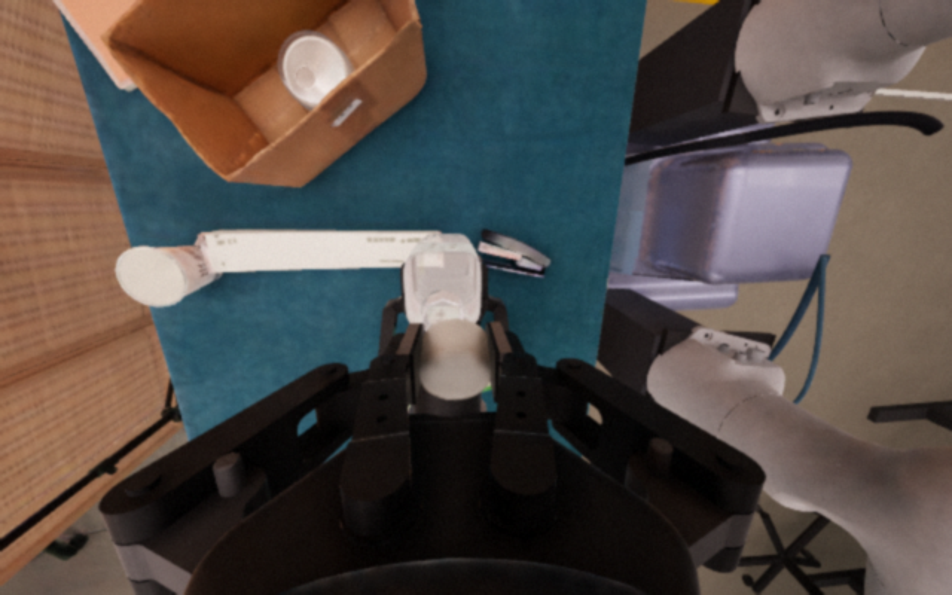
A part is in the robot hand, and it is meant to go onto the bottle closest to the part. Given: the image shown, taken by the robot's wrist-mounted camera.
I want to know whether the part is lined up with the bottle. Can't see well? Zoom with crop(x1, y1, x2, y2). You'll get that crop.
crop(380, 250, 530, 400)
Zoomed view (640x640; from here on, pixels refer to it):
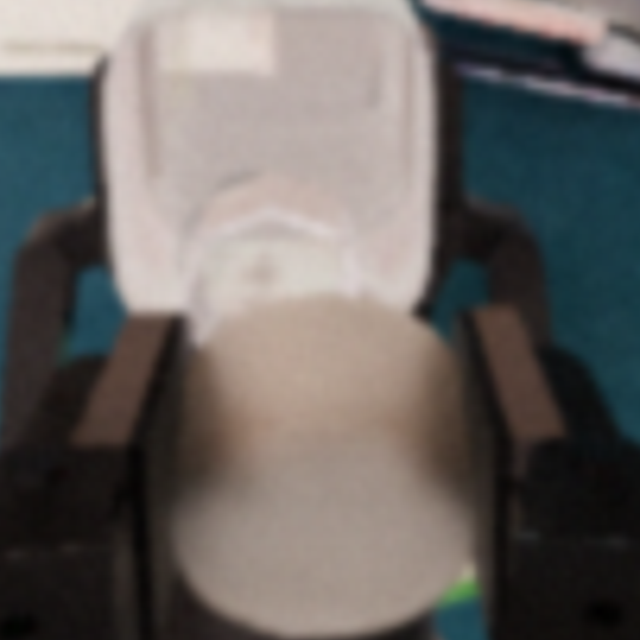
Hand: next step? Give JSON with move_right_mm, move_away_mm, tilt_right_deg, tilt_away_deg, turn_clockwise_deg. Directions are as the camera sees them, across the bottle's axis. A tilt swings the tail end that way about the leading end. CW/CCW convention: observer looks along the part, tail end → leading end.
{"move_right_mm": -6.5, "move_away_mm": 0.2, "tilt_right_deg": 1, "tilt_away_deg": -18, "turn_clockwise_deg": 0}
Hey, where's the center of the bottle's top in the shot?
x=273, y=299
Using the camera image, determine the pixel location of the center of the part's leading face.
x=324, y=403
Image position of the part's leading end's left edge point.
x=180, y=402
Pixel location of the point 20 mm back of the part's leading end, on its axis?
x=324, y=541
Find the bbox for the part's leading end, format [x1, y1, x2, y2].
[180, 291, 467, 501]
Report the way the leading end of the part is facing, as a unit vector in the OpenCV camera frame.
[-0.05, -0.58, 0.82]
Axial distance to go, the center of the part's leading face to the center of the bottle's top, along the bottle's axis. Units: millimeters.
33 mm
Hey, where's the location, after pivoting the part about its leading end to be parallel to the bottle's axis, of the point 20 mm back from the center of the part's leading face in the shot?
x=327, y=491
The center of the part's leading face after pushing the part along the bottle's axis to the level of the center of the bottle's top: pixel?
x=321, y=298
